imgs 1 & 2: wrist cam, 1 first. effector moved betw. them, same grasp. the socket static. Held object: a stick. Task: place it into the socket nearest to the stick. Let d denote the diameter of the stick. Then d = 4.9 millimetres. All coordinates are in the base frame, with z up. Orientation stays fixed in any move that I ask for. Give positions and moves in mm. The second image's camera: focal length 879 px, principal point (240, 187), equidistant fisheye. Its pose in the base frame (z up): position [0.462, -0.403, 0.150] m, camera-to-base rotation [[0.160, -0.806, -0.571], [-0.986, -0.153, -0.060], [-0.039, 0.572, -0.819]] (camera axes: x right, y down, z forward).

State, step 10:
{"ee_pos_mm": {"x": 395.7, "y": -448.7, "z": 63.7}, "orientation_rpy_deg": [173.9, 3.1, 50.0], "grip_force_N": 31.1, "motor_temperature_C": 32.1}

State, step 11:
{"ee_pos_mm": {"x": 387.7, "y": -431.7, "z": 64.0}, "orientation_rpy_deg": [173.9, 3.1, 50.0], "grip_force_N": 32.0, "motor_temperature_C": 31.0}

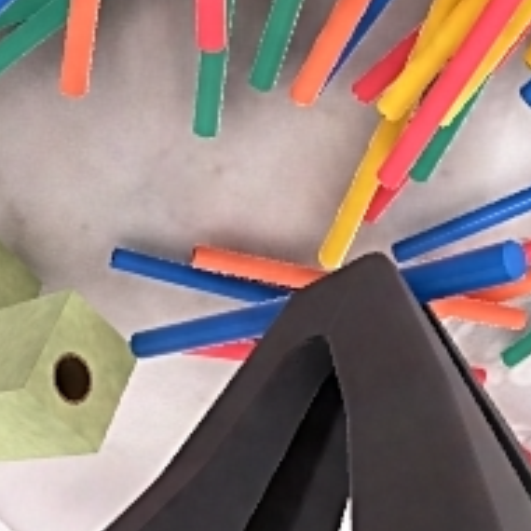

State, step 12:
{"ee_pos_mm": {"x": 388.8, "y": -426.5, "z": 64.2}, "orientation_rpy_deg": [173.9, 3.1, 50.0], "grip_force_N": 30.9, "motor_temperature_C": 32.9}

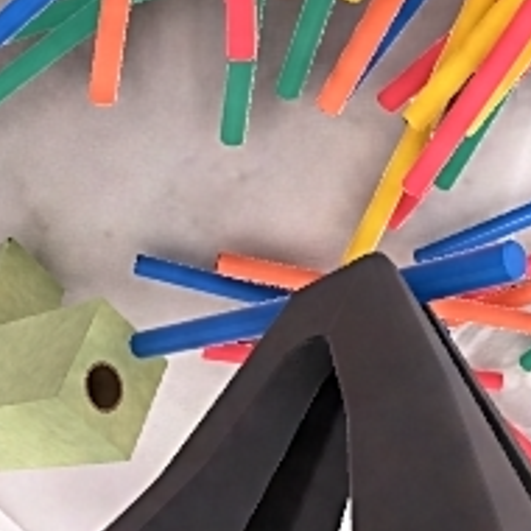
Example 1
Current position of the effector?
{"x": 388.8, "y": -426.5, "z": 64.2}
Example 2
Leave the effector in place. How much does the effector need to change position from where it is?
{"x": 0.0, "y": 0.0, "z": 0.0}
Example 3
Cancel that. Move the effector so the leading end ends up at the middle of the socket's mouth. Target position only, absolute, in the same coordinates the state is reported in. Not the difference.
{"x": 388.5, "y": -421.9, "z": 74.6}
